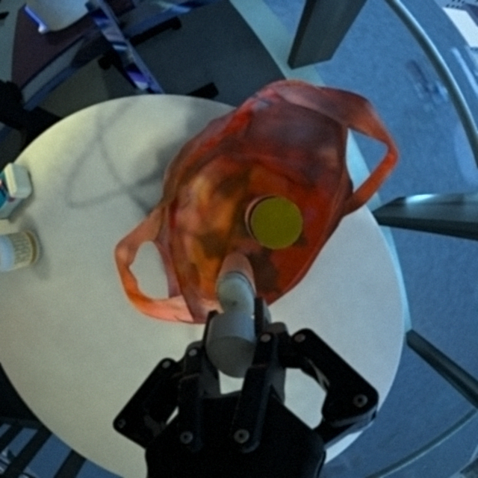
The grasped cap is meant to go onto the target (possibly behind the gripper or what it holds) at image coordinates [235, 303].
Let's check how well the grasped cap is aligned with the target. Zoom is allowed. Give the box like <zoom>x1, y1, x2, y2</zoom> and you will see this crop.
<zoom>190, 280, 300, 390</zoom>
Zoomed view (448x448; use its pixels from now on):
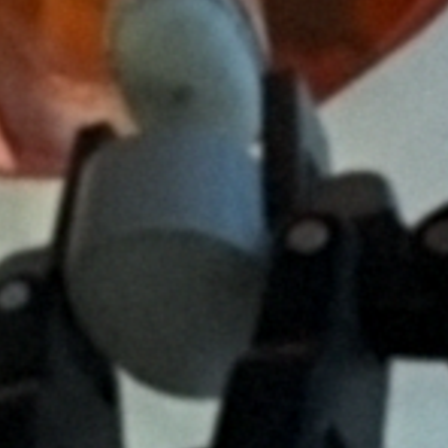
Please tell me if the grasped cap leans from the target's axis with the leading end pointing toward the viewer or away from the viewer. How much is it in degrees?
Toward, 16.4 deg
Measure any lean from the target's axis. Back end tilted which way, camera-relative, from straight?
Away from the camera.
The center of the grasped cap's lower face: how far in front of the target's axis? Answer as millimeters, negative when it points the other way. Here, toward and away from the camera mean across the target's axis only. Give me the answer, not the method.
-8.3
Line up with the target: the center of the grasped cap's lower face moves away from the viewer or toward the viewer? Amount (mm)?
Toward, 8.3 mm
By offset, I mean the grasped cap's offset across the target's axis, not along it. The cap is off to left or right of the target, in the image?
Right
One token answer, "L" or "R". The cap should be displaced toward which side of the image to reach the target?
L
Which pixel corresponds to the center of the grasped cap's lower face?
(193, 225)
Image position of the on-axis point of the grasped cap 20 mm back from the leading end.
(189, 321)
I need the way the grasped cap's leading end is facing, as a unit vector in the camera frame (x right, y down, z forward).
[0.02, -0.40, 0.92]
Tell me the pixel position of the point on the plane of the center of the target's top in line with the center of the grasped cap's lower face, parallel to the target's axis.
(197, 136)
